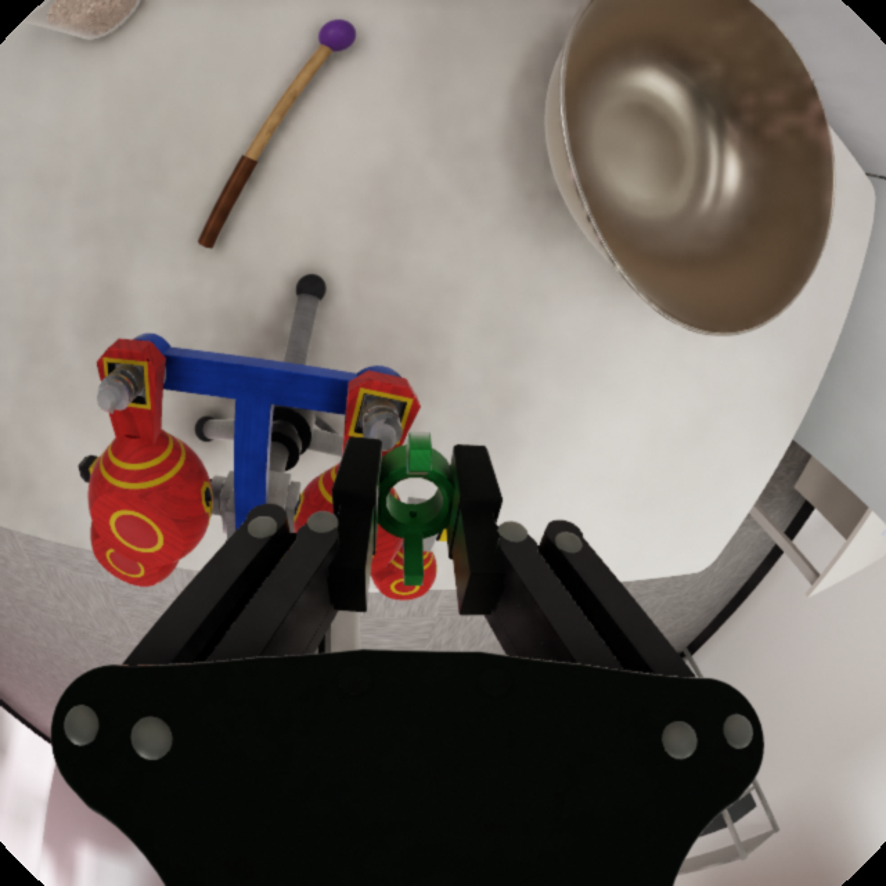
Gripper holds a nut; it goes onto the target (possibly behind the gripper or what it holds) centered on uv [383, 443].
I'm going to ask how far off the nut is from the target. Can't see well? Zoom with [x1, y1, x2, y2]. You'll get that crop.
[300, 410, 480, 590]
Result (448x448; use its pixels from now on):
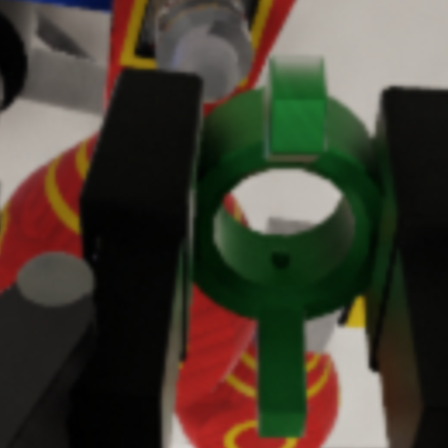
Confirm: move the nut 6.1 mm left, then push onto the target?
Not yet. Tilt the nut's tail end 3° right and 9° farther from the camera, pivoting on its leading end. Then make that move, and guide it straight on.
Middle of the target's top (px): (207, 84)
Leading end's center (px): (280, 173)
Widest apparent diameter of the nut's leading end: 197 px
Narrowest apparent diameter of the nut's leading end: 172 px
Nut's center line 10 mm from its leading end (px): (284, 231)
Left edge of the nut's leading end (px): (182, 182)
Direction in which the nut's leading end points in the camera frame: [-0.10, -0.41, 0.91]
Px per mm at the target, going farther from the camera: 7.9
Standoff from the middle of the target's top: 18.8 mm
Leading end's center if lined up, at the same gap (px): (216, 193)
